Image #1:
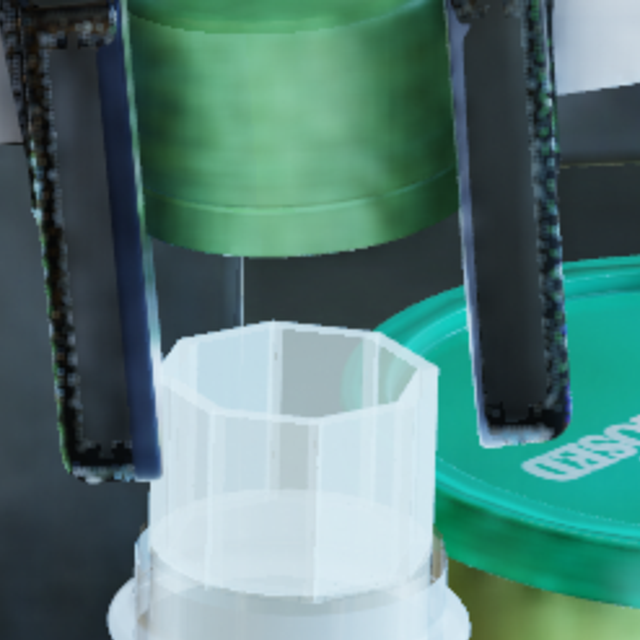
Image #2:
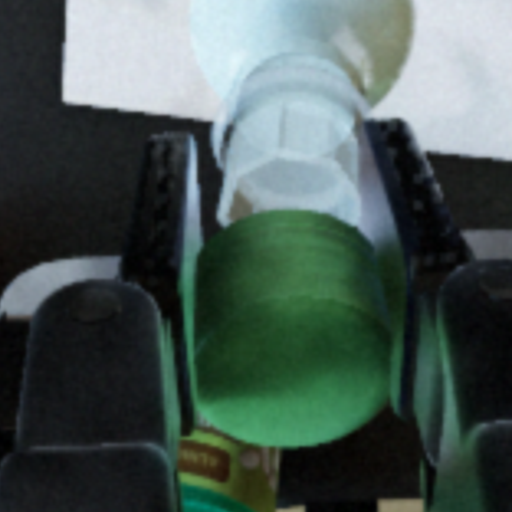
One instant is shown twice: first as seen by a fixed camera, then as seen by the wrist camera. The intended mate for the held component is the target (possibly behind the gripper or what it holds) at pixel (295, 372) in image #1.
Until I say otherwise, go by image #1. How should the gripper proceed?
Swing the held component's tail end 6° right, pivoting on its leading end. Shift the held component 3.9 mm to the near side. Then push it straight on.
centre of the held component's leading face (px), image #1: [299, 191]
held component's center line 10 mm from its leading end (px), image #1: [289, 61]
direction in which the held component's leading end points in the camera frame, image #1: [0.07, 0.91, 0.40]
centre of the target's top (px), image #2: [290, 210]
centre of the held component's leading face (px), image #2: [286, 289]
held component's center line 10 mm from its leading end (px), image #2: [290, 340]
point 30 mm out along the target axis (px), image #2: [278, 361]
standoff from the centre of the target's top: 12.5 mm
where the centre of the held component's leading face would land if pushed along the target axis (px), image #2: [290, 233]
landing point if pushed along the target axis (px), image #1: [295, 352]
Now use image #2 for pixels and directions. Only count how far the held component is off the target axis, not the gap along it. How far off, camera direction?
3.9 mm too far from the camera.
